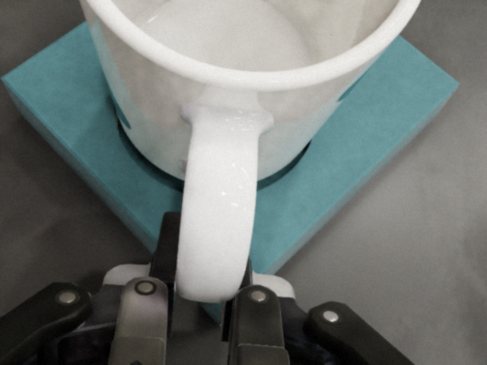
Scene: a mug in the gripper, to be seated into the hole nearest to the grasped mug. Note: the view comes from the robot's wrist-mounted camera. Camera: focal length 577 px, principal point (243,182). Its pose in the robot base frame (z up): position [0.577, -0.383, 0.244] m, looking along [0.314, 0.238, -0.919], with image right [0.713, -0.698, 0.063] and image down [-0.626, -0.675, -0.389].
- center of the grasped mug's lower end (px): (219,85)
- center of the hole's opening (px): (216,103)
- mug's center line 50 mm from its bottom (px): (230,25)
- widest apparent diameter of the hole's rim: 203 px
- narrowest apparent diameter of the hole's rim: 176 px
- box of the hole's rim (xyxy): [114, 21, 317, 197]
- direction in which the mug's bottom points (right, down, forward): [-0.11, 0.22, 0.97]
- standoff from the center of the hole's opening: 13 mm
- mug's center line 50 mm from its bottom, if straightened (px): (223,1)
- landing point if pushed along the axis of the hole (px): (218,102)
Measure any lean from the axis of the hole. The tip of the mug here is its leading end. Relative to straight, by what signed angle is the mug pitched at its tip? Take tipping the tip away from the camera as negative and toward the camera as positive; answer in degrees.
-10°
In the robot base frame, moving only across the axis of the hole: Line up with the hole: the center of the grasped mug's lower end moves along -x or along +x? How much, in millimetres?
-x, 1 mm
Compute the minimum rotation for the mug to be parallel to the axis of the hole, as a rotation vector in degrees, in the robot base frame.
[-9, 5, 0]
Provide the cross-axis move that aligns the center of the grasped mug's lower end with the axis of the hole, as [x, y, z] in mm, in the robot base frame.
[-0.9, 0.3, 0.0]
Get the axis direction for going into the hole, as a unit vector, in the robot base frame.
[0.00, 0.00, -1.00]
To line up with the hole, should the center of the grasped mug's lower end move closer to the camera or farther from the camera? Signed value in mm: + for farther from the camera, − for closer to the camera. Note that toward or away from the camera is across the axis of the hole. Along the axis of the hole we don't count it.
0
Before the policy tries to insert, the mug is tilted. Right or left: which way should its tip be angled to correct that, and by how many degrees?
Right, 3 degrees
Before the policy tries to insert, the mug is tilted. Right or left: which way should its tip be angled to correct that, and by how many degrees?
Right, 3 degrees
